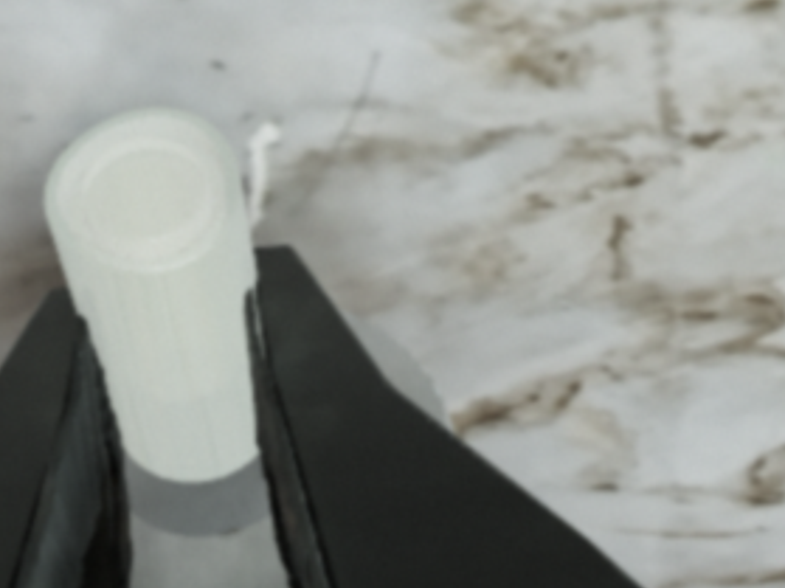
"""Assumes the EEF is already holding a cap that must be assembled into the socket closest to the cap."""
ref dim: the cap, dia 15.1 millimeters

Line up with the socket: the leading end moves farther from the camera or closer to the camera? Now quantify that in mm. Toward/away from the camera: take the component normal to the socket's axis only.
0.1 mm farther

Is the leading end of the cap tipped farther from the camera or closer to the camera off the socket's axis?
Farther

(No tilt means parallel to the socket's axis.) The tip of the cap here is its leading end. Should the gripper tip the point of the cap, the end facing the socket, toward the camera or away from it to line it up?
Toward the camera
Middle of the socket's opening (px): (211, 460)
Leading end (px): (195, 407)
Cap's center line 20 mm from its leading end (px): (169, 297)
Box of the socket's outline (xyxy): [116, 389, 306, 536]
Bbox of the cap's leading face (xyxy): [114, 334, 278, 482]
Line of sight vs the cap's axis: 27.4°
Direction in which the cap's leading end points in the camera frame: [0.07, 0.50, 0.86]
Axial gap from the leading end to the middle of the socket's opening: 7.6 mm
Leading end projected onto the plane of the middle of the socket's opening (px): (208, 461)
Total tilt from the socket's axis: 15.7°
